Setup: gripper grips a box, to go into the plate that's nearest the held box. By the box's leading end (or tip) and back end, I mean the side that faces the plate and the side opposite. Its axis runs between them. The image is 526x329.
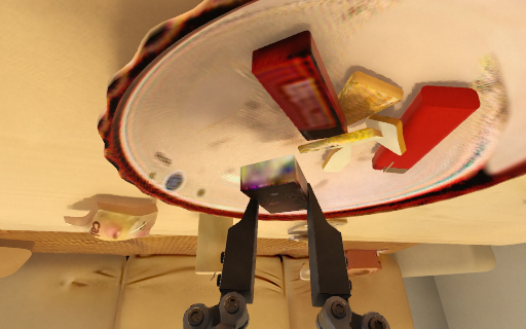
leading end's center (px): (278, 178)
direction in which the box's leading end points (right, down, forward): [-0.04, -0.90, 0.44]
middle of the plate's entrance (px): (329, 173)
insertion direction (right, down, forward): [-0.04, -0.90, 0.43]
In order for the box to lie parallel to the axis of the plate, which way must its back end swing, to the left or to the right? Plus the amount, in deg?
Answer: 0°
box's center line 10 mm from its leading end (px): (279, 195)
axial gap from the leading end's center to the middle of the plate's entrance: 4.9 mm
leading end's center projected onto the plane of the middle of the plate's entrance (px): (277, 169)
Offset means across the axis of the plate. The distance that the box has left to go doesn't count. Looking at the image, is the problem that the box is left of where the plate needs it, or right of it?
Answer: It's left of it.
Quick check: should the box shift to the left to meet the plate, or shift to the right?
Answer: It should shift to the right.
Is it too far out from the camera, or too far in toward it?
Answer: Too far in toward the camera, 13.2 mm.
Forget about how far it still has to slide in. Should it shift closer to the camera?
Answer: No
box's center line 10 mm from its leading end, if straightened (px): (279, 195)
